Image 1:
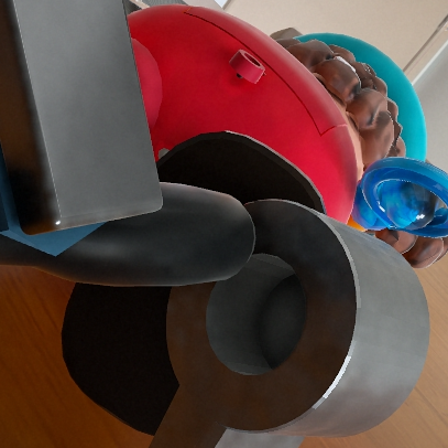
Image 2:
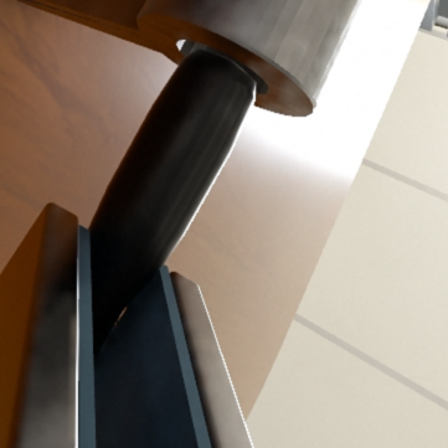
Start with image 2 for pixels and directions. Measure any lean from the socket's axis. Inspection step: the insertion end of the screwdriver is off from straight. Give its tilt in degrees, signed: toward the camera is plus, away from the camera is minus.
11°
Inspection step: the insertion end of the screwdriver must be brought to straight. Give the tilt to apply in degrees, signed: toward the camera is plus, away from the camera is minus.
-11°
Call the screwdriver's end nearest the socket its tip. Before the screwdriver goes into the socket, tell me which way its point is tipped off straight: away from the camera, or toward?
Toward
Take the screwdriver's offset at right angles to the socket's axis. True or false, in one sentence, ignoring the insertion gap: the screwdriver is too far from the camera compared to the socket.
False, it is not too far from the camera.
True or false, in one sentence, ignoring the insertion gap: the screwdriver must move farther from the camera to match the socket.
True, it must move farther from the camera.
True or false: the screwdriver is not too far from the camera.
True
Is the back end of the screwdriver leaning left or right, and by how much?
Left, 2°
